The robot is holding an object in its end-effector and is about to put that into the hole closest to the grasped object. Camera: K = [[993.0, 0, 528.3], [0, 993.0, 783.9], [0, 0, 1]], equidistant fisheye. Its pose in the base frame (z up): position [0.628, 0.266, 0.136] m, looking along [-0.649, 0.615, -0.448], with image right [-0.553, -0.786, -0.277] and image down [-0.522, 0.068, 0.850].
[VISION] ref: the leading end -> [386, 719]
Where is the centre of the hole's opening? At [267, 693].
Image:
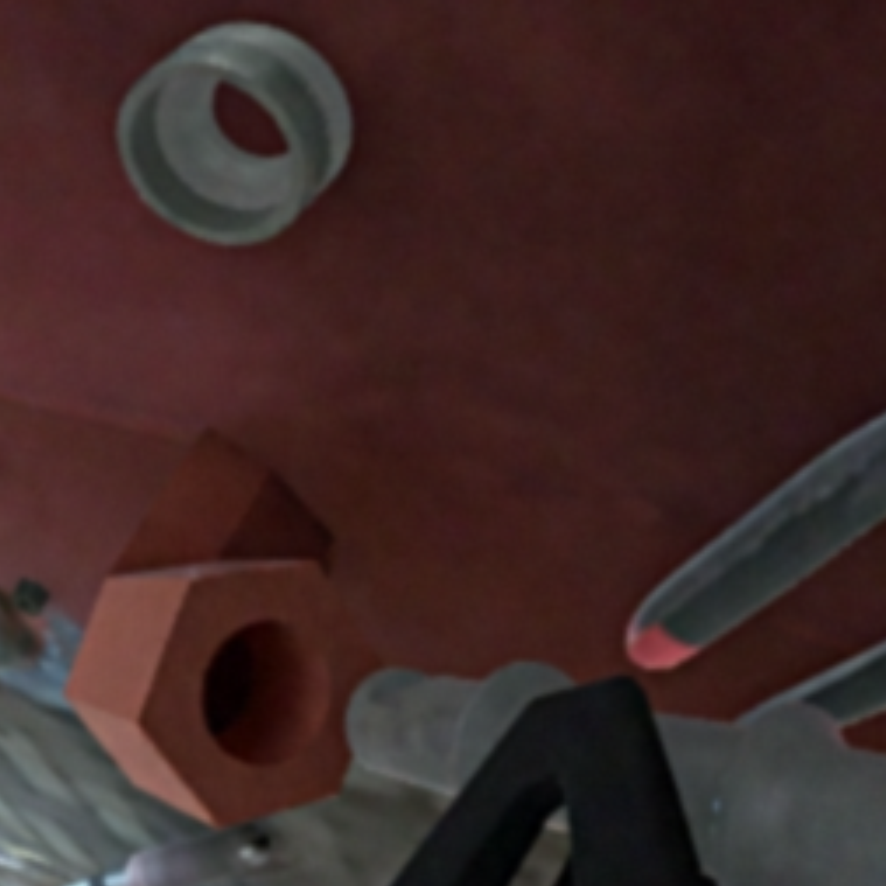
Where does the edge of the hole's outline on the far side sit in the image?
[328, 707]

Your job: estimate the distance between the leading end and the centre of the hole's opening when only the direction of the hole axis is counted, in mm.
22.2 mm

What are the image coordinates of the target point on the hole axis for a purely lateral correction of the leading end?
[336, 709]

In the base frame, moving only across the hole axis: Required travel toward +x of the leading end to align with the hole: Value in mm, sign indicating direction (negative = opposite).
8.6

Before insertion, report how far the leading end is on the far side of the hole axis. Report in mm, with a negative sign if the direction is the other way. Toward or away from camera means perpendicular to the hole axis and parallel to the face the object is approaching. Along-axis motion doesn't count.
9.5

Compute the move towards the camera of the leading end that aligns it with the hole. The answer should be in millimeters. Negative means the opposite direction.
9.5

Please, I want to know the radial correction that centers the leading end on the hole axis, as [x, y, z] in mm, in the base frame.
[8.6, 1.2, 3.8]

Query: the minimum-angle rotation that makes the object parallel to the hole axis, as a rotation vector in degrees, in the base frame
[0, 0, 0]

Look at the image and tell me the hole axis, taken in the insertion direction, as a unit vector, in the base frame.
[0.00, 0.96, -0.29]
